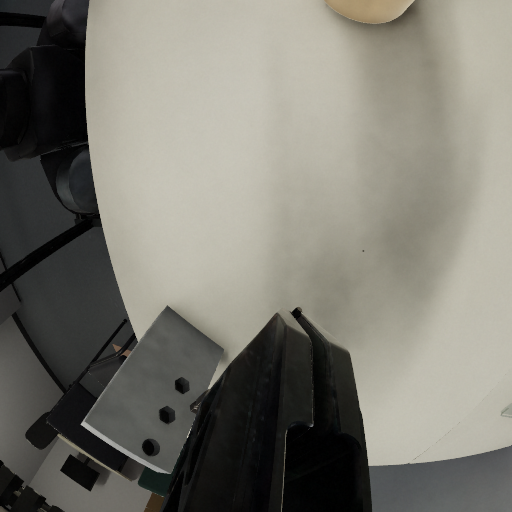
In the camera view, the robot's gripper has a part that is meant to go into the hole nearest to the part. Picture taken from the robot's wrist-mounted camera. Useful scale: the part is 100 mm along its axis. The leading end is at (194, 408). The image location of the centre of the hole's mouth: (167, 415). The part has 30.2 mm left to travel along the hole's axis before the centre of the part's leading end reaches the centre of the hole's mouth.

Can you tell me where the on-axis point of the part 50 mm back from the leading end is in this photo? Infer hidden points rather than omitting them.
(232, 375)
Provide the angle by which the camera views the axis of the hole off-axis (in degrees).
24°
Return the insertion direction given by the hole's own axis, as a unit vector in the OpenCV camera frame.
[-0.63, 0.60, 0.49]
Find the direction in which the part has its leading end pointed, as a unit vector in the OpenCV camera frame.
[-0.51, 0.72, 0.47]
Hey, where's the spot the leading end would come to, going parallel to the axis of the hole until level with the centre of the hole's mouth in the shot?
(174, 416)
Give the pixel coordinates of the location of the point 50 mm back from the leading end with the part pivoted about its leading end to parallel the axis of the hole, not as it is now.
(246, 388)
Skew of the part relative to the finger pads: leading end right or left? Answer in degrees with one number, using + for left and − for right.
2
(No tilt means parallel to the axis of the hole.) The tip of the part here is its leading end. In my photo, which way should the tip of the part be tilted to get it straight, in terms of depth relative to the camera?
Toward the camera
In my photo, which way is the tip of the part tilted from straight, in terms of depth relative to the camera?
Away from the camera
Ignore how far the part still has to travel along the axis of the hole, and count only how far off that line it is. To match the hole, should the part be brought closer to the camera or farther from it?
Closer
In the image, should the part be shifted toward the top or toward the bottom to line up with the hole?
Toward the top
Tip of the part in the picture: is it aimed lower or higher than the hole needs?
lower
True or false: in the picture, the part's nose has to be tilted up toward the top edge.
True
